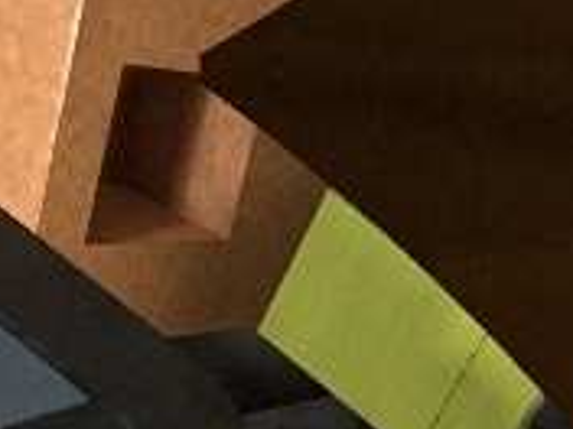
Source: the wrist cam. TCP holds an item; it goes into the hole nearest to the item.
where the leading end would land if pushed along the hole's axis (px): [241, 203]
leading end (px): [345, 254]
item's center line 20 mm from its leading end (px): [426, 317]
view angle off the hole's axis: 45.7°
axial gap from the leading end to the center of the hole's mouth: 26.3 mm
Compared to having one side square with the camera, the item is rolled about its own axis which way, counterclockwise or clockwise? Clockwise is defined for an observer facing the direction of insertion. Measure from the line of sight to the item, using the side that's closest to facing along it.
counterclockwise
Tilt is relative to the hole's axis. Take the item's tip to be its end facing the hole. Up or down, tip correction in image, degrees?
Down 11.1°
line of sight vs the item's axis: 63.2°
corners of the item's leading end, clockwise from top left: [327, 189], [425, 184], [360, 308], [257, 331]
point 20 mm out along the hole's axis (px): [264, 199]
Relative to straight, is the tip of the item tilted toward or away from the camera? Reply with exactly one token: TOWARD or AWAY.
TOWARD
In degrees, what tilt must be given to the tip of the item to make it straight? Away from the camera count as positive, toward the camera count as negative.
+8.1°
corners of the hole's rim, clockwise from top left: [123, 63], [267, 82], [228, 239], [83, 245]
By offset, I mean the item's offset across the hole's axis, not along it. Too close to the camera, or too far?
Too far.
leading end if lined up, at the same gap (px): [292, 213]
